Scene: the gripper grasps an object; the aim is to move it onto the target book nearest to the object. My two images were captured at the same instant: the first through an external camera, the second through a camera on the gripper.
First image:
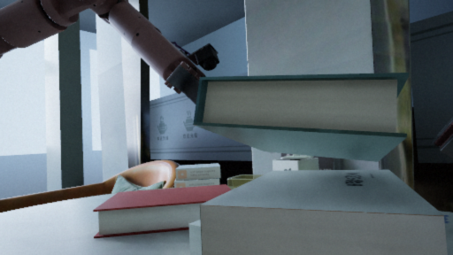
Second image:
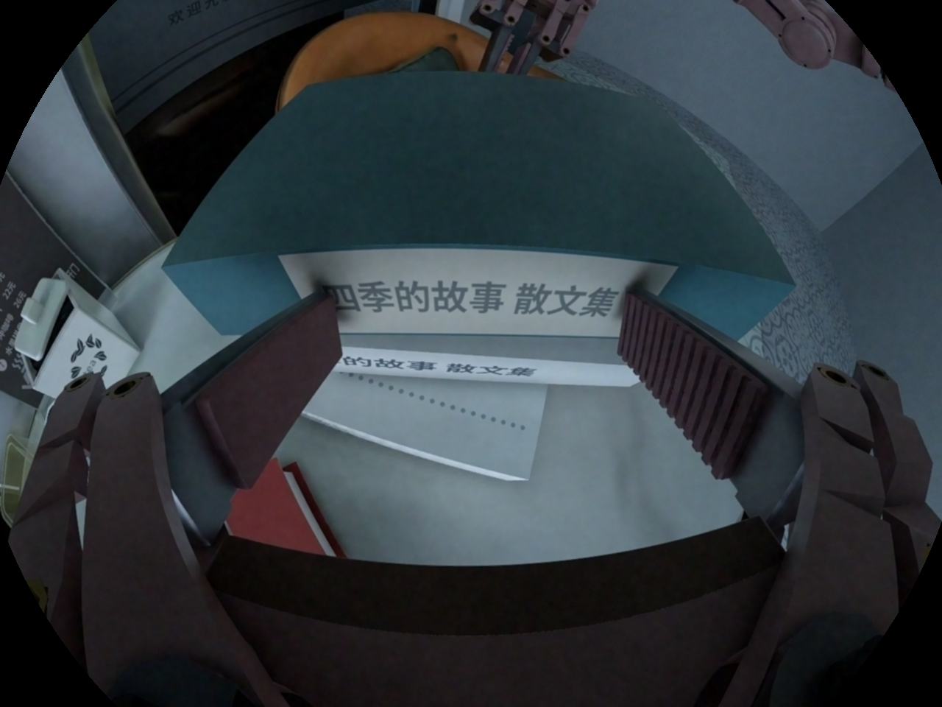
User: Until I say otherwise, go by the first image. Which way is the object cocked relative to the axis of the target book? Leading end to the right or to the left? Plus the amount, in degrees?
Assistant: Left, 8°
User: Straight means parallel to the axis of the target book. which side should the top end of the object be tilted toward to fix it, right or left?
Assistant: left
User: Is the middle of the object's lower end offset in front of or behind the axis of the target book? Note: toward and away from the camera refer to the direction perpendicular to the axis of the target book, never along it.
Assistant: Behind
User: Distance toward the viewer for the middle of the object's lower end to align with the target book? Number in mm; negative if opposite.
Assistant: 2.9
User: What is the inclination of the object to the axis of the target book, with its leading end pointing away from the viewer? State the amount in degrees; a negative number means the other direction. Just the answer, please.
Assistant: -8
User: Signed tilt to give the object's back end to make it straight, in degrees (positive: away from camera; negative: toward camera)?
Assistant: -8°
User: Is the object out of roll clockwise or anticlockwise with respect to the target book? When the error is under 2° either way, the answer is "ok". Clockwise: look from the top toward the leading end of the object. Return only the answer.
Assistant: ok
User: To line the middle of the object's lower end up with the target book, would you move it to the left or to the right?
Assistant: Right
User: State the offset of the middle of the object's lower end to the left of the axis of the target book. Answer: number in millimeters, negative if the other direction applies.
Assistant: 11.4
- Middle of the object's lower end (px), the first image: (305, 147)
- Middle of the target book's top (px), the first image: (319, 182)
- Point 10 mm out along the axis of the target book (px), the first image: (318, 172)
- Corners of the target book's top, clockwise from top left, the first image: (199, 204), (272, 170), (389, 169), (445, 215)
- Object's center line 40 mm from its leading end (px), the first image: (308, 110)
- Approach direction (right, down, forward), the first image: [0.05, 1.00, -0.05]
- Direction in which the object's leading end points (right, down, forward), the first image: [-0.12, 0.98, -0.14]
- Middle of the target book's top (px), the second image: (475, 230)
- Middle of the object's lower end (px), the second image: (487, 198)
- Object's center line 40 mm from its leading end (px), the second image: (495, 123)
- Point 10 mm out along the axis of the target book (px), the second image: (478, 218)
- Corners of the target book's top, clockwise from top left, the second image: (313, 141), (615, 185), (667, 368), (239, 340)
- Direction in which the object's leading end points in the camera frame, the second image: [-0.04, 0.47, 0.88]
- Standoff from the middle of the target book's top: 36.7 mm
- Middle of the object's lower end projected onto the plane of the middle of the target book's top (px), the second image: (472, 245)
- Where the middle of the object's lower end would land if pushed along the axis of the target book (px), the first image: (307, 182)
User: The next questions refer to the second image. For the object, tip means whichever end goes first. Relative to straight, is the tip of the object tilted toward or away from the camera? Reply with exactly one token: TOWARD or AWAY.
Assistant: TOWARD
